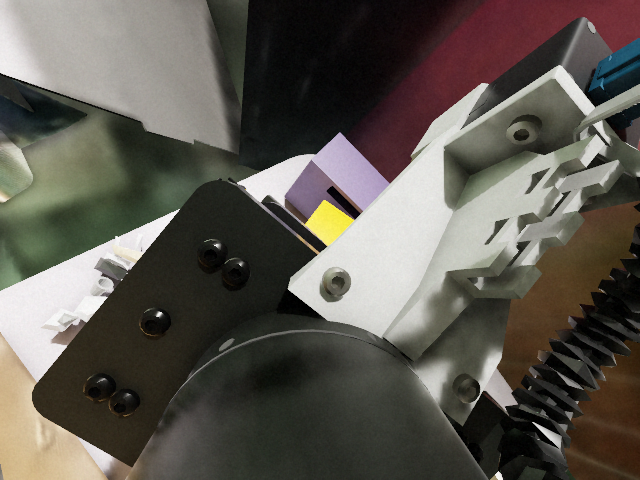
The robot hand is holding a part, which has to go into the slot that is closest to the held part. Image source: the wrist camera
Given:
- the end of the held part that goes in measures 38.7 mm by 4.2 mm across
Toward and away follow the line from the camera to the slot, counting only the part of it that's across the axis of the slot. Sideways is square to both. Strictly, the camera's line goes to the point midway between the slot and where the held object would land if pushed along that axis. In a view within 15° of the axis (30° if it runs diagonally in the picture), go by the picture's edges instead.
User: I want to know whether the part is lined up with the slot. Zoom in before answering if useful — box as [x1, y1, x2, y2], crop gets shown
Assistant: [310, 170, 410, 270]
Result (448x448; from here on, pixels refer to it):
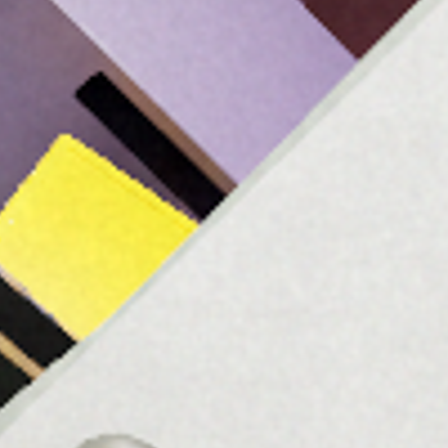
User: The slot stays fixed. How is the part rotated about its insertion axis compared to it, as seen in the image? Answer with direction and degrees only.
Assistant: counterclockwise 12 degrees
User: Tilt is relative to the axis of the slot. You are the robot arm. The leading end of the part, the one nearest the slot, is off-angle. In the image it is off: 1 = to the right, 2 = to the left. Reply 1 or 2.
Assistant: 2
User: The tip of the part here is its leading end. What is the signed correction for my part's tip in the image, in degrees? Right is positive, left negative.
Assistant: 3°
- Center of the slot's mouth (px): (180, 174)
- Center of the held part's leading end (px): (157, 202)
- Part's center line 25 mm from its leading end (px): (84, 311)
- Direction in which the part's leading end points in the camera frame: [0.50, -0.71, 0.50]
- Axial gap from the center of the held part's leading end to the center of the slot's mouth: 7 mm
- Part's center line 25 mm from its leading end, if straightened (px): (78, 305)
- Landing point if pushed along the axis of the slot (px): (178, 175)
